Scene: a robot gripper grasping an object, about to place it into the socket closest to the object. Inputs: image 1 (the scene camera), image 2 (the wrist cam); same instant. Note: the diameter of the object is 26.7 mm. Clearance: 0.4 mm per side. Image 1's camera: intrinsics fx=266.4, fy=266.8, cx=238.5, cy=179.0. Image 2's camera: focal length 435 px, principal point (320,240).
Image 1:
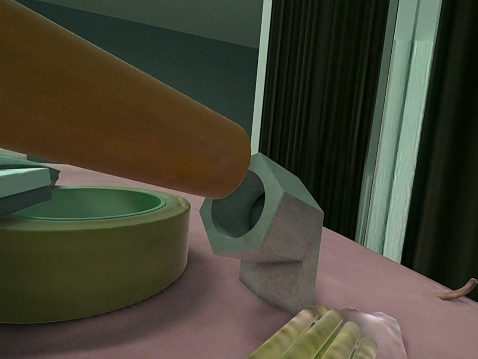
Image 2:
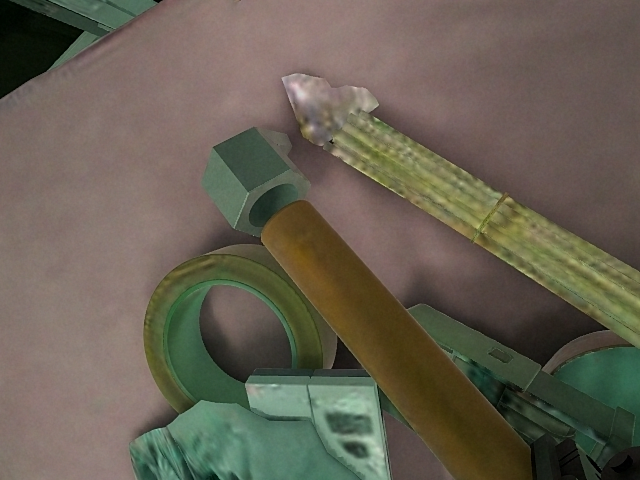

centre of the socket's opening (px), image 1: (236,202)
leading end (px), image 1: (223,161)
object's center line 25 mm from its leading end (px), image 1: (158,136)
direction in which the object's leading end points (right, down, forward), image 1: [0.68, 0.23, 0.70]
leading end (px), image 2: (284,220)
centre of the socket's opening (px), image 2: (274,206)
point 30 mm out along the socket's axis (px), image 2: (311,251)
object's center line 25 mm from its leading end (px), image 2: (321,263)
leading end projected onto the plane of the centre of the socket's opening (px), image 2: (264,195)
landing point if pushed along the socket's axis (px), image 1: (252,177)

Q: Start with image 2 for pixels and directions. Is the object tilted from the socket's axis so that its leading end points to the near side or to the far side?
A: near side

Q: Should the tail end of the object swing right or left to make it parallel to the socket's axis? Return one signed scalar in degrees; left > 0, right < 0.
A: 1

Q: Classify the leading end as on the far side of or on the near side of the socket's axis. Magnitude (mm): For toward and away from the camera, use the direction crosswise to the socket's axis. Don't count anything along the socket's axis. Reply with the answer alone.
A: near side, 11.8 mm

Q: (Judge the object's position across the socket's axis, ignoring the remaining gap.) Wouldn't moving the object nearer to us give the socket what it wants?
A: No
